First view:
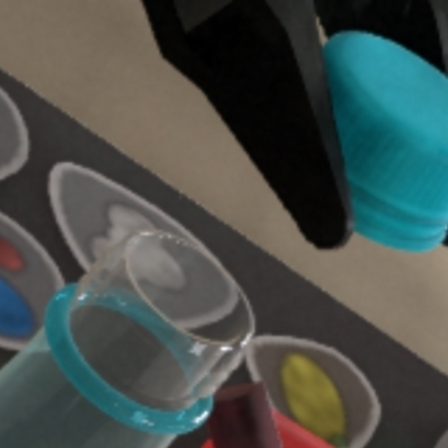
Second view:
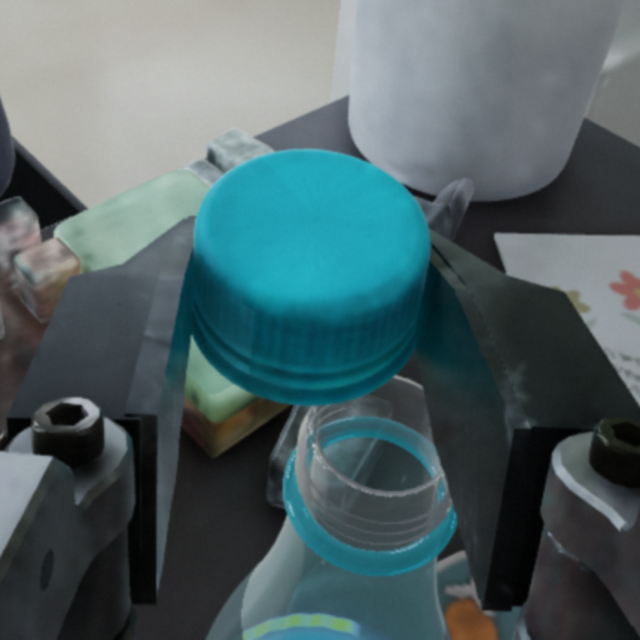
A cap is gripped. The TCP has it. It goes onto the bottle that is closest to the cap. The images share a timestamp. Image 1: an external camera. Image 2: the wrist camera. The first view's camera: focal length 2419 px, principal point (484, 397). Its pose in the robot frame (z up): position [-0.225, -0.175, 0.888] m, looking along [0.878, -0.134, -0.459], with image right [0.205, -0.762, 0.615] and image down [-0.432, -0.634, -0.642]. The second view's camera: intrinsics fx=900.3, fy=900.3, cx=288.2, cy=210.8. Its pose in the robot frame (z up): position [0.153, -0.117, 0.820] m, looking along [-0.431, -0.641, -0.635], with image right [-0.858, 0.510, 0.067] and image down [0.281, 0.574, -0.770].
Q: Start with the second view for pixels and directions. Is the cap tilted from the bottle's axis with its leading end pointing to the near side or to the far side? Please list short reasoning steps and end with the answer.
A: Leading end at (304, 307)
10 mm back along its center line: (309, 259)
If it were straight, that would be at (309, 254)
The difference has a component of 4.6 px to the near side
At about 5.17 px/mm, that's 4.6 / 5.17 = 0.9 mm
Its tail end leans asin(0.9 / 10) = 5° that way, so its leading end points to the far side
So: Far side
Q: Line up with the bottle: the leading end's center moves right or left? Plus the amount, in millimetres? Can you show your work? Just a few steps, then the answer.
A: Leading end at (304, 307), bottle at (383, 432)
Gap along the axis ≈ 25.5 mm
Pushed straight on, it lands at (291, 422)
Its miss has a component of 92.9 px left
Scale that way ≈ 6.45 px/mm
Offset = 92.9 / 6.45 = 14.4 mm
So: 14.4 mm right
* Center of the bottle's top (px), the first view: (187, 288)
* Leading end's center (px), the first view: (351, 180)
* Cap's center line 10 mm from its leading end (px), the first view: (388, 129)
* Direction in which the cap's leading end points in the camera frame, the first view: [-0.56, 0.71, 0.42]
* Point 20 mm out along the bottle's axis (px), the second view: (402, 346)
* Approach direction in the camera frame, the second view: [-0.07, 0.77, 0.64]
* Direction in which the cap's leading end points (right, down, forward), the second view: [-0.06, 0.71, 0.70]
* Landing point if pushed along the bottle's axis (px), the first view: (254, 293)
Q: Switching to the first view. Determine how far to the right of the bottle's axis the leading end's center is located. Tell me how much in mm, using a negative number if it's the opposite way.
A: 8.1
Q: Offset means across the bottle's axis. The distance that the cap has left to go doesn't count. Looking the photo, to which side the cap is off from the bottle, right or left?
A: Right
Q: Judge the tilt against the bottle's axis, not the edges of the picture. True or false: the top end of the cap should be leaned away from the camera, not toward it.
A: False
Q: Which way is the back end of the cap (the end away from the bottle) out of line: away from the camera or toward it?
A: Away from the camera
